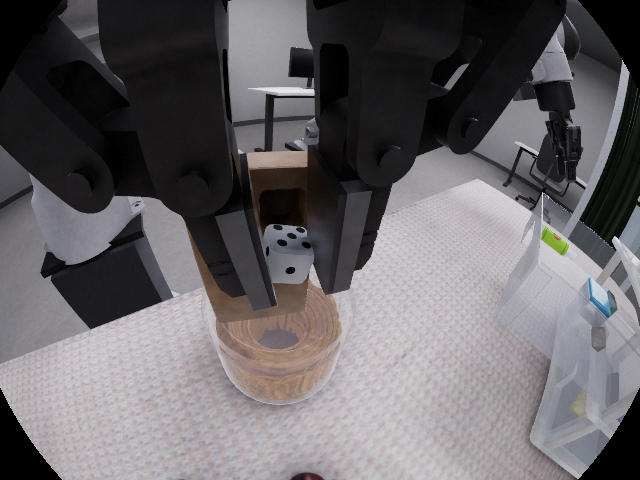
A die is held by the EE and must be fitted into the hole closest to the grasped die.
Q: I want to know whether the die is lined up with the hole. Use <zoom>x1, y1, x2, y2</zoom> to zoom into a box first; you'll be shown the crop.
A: <zoom>220, 160, 360, 300</zoom>
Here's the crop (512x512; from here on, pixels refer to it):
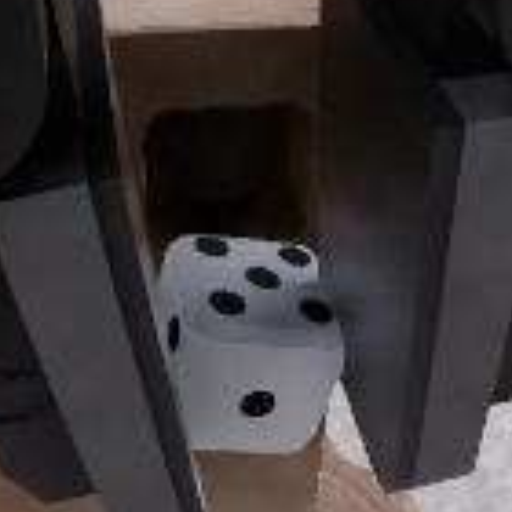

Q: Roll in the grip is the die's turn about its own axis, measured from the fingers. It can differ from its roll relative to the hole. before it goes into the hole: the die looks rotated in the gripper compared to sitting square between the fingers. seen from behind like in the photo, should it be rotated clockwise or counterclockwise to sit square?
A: counterclockwise

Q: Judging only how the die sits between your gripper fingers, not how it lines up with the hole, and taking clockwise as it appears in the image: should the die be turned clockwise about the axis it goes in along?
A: No

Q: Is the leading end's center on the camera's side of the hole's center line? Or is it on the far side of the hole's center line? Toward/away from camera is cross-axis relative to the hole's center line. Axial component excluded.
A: Far side

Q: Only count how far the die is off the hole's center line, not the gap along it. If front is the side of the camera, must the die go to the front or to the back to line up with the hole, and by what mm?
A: To the front, 9.2 mm.

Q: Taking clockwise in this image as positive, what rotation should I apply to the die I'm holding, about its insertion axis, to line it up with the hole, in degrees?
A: -14°

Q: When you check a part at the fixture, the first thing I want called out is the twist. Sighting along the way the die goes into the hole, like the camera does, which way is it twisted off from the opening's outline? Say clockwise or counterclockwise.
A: clockwise

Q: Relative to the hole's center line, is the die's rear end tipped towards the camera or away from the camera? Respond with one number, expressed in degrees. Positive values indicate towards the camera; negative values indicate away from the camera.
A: +1

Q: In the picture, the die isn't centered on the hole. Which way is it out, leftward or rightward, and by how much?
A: Leftward, 3.4 mm

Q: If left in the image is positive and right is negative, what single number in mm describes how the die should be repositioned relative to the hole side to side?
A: -3.4 mm

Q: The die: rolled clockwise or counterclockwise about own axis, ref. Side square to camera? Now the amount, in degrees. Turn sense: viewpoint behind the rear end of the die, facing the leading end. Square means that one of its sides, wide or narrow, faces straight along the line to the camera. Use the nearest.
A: Clockwise, 27°

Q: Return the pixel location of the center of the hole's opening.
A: (229, 181)

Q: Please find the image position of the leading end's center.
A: (225, 292)

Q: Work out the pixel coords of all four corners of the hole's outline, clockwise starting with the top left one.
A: (142, 112), (318, 101), (305, 242), (148, 257)

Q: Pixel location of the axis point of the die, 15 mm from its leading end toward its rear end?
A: (256, 402)

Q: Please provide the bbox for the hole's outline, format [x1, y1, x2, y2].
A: [142, 101, 318, 257]

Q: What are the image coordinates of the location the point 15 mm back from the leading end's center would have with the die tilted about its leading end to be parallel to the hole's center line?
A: (257, 403)

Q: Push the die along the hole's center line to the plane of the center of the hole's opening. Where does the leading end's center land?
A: (217, 264)

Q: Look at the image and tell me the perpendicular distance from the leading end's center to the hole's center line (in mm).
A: 9.8 mm
